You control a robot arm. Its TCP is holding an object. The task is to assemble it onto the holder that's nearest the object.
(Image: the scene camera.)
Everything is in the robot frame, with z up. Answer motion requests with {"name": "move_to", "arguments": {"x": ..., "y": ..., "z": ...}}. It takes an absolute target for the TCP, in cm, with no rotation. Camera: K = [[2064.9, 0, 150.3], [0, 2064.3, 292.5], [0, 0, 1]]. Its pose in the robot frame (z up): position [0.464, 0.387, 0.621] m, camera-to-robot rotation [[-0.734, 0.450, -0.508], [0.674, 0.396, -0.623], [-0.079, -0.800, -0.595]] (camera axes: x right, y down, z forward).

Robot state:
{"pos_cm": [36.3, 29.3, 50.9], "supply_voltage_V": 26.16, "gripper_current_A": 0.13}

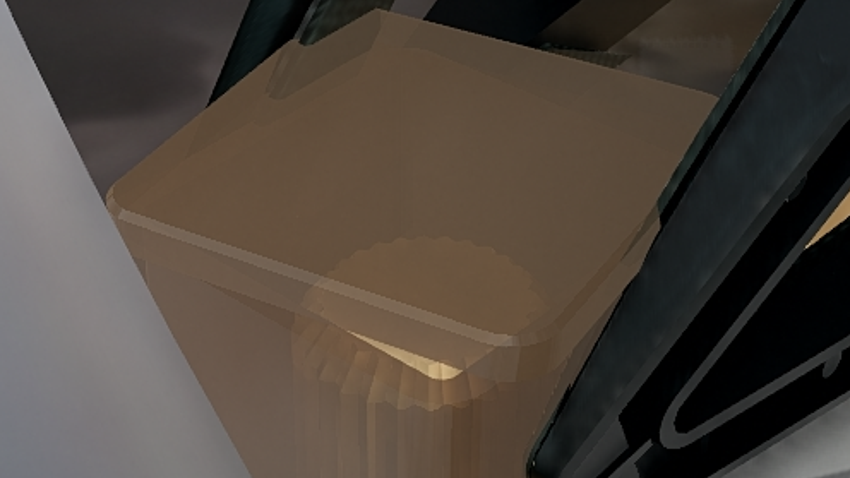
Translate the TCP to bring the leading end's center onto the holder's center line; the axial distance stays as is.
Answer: {"name": "move_to", "arguments": {"x": 36.3, "y": 29.2, "z": 50.9}}

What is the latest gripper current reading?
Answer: 0.13 A

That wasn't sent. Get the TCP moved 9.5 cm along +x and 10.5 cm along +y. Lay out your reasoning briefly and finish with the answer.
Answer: Now at [36.3, 29.3, 50.9]
Move by [9.5, 10.5, 0.0]
x: 36.3 + 9.5 = 45.8
y: 29.3 + 10.5 = 39.8
z: 50.9 + 0.0 = 50.9
Final answer: {"name": "move_to", "arguments": {"x": 45.8, "y": 39.8, "z": 50.9}}
